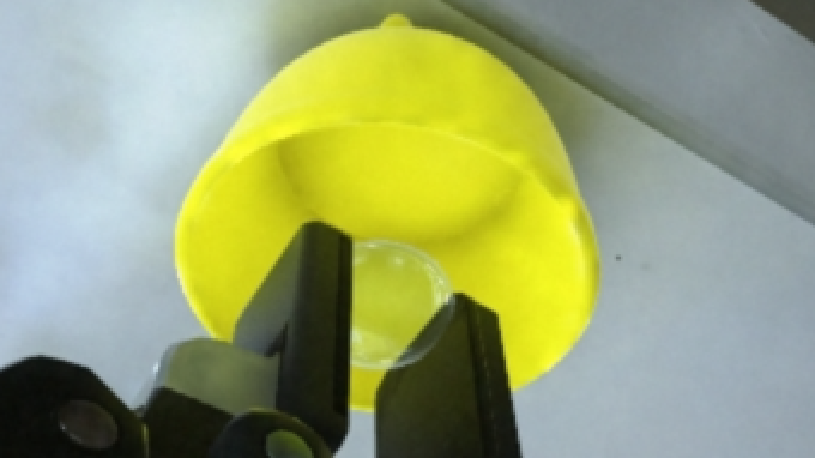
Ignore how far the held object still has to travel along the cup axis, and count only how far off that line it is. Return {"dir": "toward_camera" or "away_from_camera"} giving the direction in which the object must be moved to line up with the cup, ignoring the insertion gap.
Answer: {"dir": "away_from_camera"}

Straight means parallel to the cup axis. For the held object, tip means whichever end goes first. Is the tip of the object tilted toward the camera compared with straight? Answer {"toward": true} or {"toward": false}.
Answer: {"toward": false}

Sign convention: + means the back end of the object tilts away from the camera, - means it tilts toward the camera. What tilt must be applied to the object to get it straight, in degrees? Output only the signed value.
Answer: +10.0

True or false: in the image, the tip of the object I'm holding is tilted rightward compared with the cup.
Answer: False

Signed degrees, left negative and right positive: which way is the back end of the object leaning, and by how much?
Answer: +5.3°

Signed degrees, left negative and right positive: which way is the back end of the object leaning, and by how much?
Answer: +5.3°
